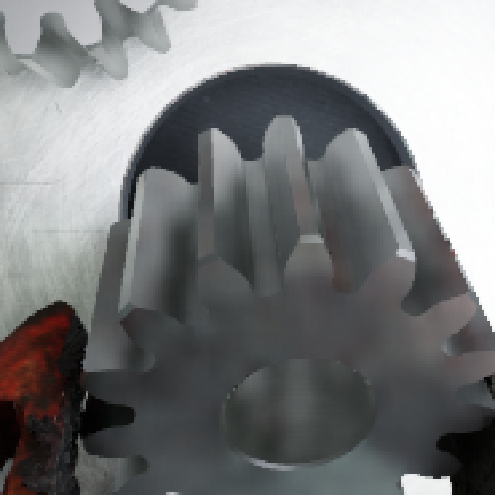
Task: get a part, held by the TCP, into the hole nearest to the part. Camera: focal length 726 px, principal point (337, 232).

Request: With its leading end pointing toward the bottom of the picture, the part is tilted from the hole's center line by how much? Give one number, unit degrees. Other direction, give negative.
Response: -30.6

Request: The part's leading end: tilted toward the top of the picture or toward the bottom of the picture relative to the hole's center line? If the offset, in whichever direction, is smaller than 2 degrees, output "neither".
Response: up

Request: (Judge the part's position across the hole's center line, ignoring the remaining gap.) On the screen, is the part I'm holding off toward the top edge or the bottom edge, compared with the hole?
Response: bottom

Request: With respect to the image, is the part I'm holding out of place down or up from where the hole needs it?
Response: down

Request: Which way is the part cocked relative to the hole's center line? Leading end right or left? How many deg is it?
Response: left, 1.4 degrees

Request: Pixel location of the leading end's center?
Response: (278, 267)

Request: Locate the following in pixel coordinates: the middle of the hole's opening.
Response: (277, 217)

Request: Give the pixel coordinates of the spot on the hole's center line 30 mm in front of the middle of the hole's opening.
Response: (293, 223)

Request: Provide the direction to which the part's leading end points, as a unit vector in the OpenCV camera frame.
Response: [-0.15, -0.55, 0.82]

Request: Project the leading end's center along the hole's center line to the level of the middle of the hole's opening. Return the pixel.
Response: (266, 251)

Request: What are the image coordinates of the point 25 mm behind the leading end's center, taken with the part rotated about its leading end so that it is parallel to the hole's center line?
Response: (296, 291)

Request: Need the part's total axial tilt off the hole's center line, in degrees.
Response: 30.6 degrees
